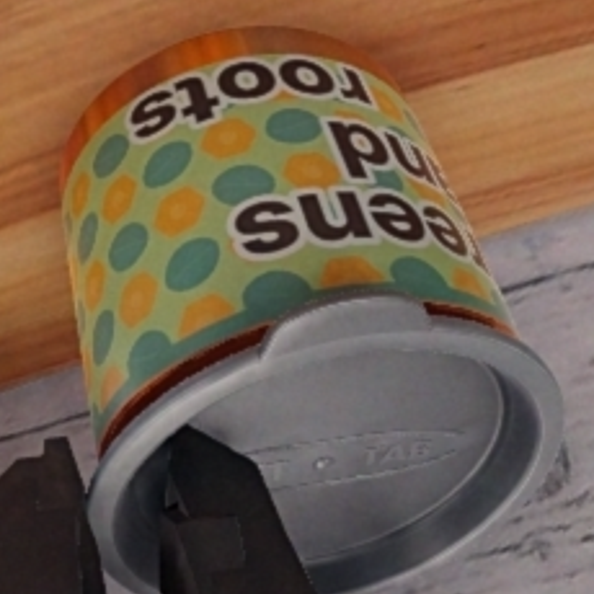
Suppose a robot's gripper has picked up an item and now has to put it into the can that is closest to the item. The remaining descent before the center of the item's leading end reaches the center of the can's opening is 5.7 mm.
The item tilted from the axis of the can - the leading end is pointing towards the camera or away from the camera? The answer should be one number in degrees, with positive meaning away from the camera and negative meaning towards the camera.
9

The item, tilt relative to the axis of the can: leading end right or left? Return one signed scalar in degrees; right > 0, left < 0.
-2

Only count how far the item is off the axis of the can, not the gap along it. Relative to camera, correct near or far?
Far

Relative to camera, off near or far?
Near

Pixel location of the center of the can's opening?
(318, 435)

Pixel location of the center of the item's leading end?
(322, 461)

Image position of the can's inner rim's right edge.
(521, 379)

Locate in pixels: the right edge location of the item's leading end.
(507, 404)

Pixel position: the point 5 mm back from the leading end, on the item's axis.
(331, 491)

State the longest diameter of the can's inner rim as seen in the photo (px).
427 px

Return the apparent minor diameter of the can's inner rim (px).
187 px

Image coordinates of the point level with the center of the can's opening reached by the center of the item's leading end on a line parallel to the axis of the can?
(312, 424)

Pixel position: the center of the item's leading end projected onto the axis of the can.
(328, 471)
